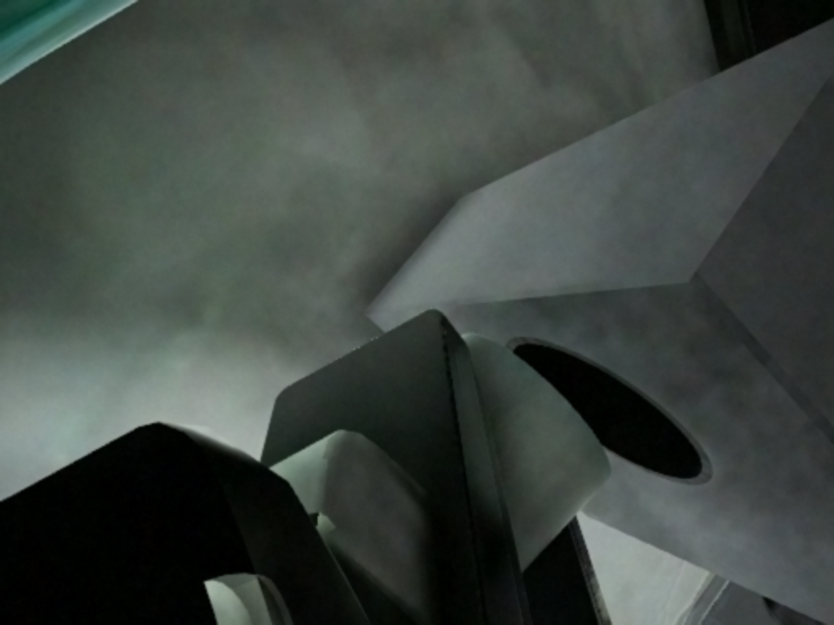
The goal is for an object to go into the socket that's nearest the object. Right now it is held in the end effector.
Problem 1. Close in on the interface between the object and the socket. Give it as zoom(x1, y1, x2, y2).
zoom(320, 80, 820, 580)
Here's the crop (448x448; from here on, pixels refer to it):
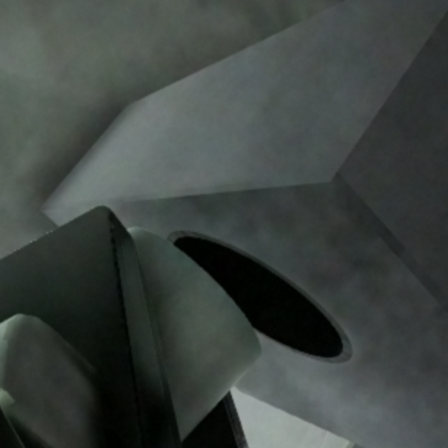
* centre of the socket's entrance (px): [251, 297]
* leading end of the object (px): [190, 292]
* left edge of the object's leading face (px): [127, 233]
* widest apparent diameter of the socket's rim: 201 px
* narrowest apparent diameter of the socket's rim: 57 px
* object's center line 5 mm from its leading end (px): [163, 319]
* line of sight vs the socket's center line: 72.7°
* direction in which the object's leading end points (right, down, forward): [0.72, -0.65, 0.23]
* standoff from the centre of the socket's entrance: 4.3 mm
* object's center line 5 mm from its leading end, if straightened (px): [167, 323]
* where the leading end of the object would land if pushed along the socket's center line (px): [209, 266]
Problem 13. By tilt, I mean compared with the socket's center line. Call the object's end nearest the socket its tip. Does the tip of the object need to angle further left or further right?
Further left
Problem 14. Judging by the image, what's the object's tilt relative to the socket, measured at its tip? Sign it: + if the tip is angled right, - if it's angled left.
8.3°
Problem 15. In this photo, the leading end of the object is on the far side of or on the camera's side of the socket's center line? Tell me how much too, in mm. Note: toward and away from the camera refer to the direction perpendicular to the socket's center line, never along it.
0.8 mm to the camera's side
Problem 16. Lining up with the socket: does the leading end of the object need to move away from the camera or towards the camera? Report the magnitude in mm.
0.8 mm away
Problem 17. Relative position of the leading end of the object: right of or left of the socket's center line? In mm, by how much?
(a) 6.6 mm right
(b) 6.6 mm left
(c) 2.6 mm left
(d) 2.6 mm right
b
